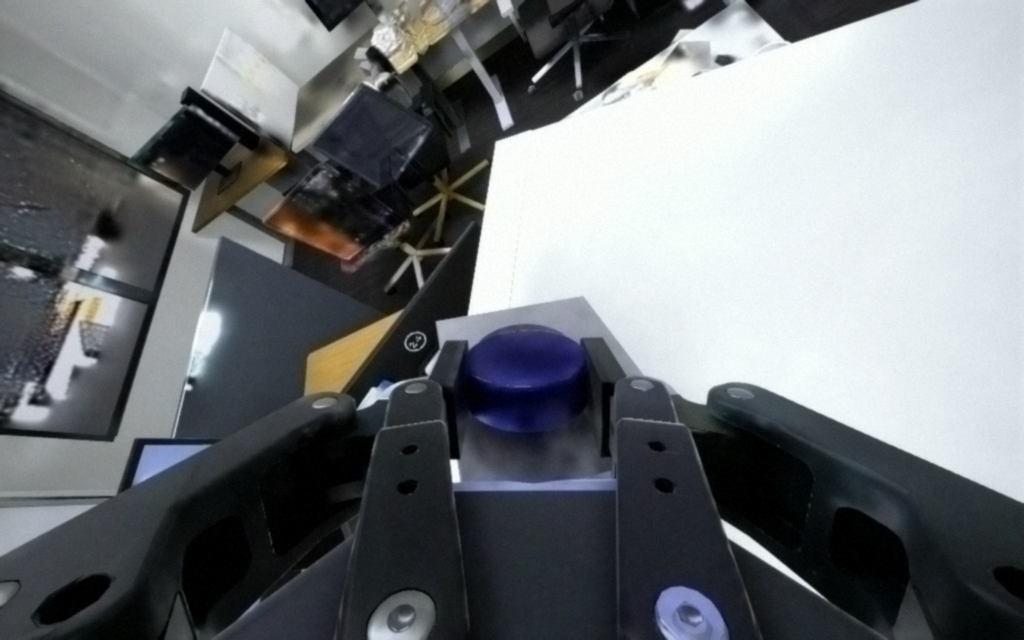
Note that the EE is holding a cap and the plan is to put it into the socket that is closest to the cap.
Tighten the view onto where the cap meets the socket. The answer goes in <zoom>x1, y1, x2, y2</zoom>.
<zoom>390, 250, 750, 610</zoom>
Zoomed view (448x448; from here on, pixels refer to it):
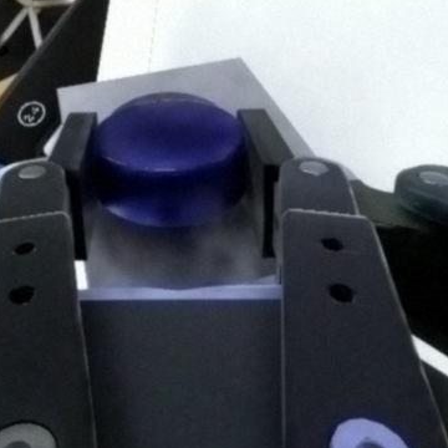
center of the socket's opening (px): (167, 129)
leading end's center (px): (169, 180)
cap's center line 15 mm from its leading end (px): (168, 132)
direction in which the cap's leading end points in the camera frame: [0.04, 0.92, 0.40]
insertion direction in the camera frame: [0.04, 0.81, 0.58]
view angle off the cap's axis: 55°
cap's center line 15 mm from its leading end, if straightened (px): (168, 139)
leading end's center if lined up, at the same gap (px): (167, 114)
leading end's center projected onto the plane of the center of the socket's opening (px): (169, 195)

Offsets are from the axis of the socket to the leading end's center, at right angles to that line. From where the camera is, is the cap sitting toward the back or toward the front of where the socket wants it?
front

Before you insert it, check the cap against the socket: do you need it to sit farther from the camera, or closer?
Farther

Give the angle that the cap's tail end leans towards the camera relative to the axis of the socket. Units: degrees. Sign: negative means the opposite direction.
-12

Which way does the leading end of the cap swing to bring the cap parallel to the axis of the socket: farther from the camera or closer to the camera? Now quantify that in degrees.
farther, 12°

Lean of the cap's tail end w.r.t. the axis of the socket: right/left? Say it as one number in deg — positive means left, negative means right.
0
